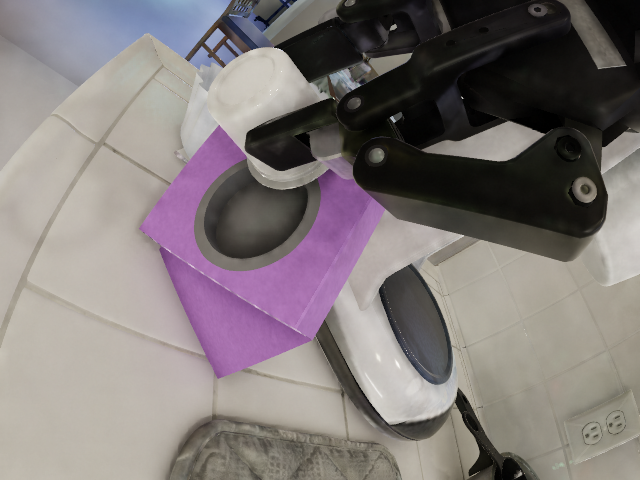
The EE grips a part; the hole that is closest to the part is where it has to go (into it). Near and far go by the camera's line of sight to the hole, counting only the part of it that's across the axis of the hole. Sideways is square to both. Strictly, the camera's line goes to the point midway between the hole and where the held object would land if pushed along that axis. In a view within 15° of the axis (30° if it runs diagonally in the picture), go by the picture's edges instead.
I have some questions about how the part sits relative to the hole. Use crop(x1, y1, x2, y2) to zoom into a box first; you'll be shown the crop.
crop(100, 0, 480, 380)
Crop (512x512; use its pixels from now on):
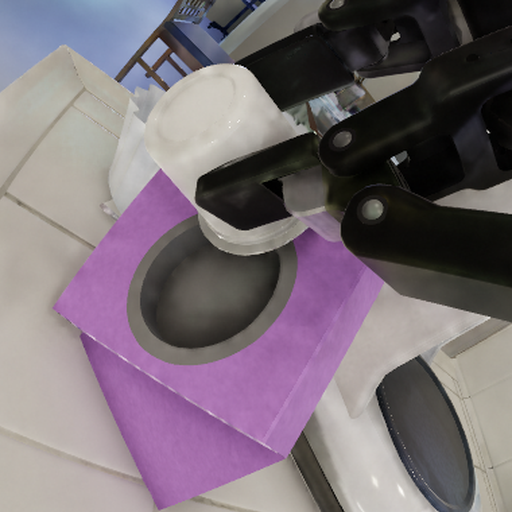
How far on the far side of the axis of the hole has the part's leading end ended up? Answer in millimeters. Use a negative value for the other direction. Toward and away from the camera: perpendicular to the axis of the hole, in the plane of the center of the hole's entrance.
16.9
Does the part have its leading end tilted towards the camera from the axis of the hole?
no
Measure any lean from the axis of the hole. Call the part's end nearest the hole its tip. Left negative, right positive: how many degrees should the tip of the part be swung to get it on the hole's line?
-10°
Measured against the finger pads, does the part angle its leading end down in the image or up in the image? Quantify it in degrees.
1° down
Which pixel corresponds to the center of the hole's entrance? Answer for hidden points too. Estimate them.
[206, 278]
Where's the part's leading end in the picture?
[262, 190]
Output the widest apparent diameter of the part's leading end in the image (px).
145
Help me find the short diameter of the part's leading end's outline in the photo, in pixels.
106
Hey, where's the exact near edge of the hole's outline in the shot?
[233, 336]
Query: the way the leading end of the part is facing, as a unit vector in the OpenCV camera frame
[0.35, 0.29, 0.89]
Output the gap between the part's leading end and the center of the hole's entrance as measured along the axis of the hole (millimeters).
5.8
